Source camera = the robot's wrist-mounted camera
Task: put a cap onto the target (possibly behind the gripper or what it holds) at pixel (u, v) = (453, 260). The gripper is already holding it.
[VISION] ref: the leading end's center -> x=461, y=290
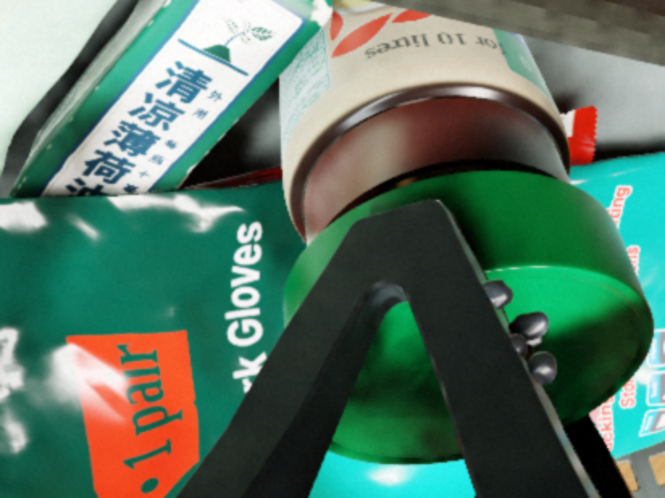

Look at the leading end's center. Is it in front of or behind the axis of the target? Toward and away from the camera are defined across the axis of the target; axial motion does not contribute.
In front
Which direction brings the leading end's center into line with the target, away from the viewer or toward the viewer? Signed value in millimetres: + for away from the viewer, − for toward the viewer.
3.5
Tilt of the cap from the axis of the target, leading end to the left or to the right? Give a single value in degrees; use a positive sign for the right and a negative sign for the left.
1
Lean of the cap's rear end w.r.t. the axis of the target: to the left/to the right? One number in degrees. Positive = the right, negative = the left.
-1
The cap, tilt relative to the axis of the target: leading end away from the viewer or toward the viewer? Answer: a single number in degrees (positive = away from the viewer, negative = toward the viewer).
0
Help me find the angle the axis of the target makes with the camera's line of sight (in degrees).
53°
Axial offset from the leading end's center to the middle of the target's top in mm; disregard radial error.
10.6 mm
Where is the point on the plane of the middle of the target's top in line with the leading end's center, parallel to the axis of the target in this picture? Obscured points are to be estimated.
x=451, y=250
